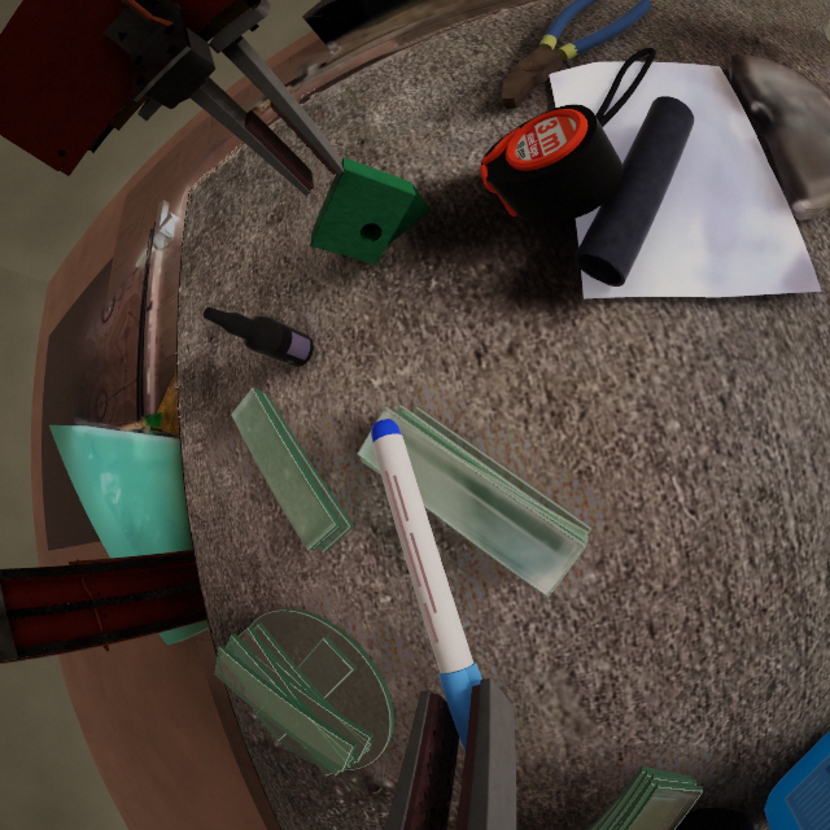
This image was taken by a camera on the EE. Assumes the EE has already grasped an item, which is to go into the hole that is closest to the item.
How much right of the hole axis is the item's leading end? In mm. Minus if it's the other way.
-6

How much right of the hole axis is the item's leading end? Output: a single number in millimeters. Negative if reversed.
-6

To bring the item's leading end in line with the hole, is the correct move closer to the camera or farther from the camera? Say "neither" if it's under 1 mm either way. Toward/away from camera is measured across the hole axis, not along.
Farther

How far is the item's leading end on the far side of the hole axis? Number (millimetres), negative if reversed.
-4

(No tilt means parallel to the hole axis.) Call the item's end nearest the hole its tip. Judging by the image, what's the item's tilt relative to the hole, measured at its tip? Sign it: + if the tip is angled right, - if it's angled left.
-8°

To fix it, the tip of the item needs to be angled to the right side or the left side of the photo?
It needs to be angled to the right side.

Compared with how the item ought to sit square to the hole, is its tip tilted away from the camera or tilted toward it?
Toward it

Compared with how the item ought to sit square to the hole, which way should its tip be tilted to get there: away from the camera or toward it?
Away from the camera

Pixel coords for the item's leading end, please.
[382, 420]

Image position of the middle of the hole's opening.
[371, 232]

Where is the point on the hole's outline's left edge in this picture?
[359, 234]

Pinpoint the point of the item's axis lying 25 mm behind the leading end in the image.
[399, 481]

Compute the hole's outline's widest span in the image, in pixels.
22

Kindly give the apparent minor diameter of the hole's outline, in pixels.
18

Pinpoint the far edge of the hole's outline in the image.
[372, 241]

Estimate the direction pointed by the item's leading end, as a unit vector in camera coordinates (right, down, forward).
[-0.28, -0.86, 0.42]

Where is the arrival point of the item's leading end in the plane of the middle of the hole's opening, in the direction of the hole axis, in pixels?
[360, 229]
